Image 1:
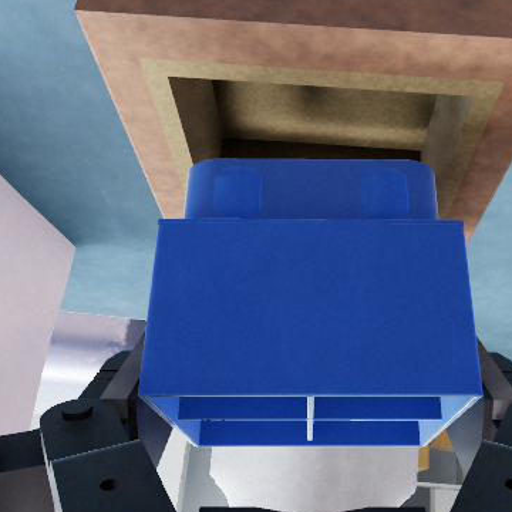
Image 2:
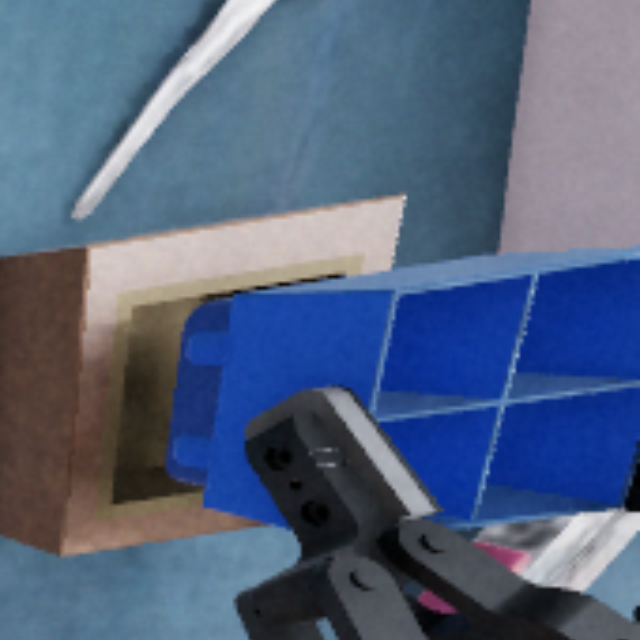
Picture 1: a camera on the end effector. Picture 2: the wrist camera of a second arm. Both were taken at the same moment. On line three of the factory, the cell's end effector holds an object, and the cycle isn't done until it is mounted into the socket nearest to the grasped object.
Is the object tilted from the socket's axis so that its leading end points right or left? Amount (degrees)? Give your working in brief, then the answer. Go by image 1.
Leading end at (310, 219)
50 mm back along its center line: (310, 408)
If it were straight, that would be at (295, 408)
The difference has a component of 15.0 px right
At about 4.29 px/mm, that's 15.0 / 4.29 = 3.5 mm
Its back end leans asin(3.5 / 50) = 4° that way, so its leading end points left
So: Left, 4°
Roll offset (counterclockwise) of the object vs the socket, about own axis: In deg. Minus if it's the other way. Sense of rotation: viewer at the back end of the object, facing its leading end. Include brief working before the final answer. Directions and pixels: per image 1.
Across its leading end, its midline runs from (202, 219) to (419, 220)
Matched to the socket, that would run from (201, 219) to (419, 220)
So it's rolled about 0°
So: 0
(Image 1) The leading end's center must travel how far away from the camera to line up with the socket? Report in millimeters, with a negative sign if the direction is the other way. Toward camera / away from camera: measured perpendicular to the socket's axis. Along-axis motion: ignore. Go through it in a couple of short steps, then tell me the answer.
Image 1: leading end at (310, 219), socket at (317, 170)
Image 2: leading end at (272, 383), socket at (223, 393)
Let g be the gap along the axis, d the offset away from image 1's camera, and s the offset to the right in image 1
s ≈ -0.7 mm
In image 1 it looks 13.2 mm out along the axis: 0.84 g + 0.54 d = 13.2
In image 2 it looks -4.3 mm across the axis (down is positive): -0.98 d + 0.21 s = -4.3
Solving: g = 13.0 mm, d = 4.2 mm
So: -4.2
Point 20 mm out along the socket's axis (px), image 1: (312, 236)
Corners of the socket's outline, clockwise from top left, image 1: (167, 76), (474, 96), (421, 235), (209, 221)
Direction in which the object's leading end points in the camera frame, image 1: [0.00, -0.91, 0.42]
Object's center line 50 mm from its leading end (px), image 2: (489, 401)
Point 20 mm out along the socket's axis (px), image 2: (293, 399)
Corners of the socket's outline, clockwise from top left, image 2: (132, 306), (345, 272), (308, 475), (110, 505)
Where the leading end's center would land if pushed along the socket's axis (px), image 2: (227, 380)
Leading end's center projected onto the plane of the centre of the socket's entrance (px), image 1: (314, 178)
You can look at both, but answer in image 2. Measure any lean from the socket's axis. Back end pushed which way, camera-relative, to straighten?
Away from the camera.
